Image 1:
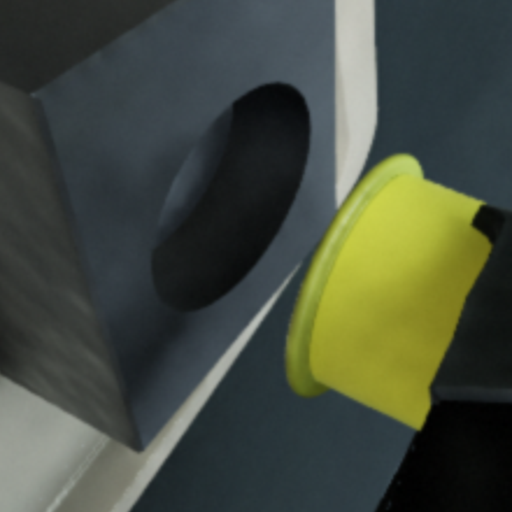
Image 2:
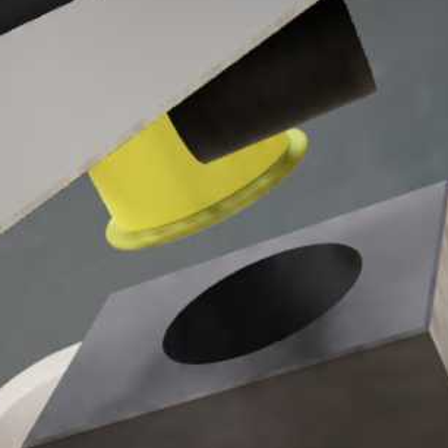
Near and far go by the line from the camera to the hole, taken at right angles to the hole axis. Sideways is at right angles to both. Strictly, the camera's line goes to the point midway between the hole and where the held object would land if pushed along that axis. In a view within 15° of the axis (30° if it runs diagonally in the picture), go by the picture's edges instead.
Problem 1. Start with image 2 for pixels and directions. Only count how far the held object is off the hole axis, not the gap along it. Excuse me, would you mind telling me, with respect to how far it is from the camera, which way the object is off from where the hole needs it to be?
Too near the camera
